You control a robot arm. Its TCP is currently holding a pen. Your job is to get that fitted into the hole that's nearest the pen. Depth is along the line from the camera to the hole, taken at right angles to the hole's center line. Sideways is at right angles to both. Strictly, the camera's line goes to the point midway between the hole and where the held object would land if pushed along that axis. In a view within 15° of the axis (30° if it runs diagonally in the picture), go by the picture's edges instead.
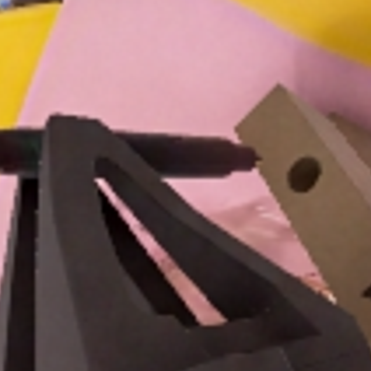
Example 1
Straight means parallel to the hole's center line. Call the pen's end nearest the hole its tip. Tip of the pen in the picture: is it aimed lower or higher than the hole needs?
higher
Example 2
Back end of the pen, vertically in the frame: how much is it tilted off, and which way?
17.2°, down
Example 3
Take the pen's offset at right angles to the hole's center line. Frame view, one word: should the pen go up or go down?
up
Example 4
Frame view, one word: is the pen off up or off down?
down
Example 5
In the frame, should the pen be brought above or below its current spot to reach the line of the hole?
Above
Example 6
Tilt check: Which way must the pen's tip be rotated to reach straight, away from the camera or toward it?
The tip must be rotated 11.6° toward the camera.
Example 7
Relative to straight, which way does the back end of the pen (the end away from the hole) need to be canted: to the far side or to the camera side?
Far side
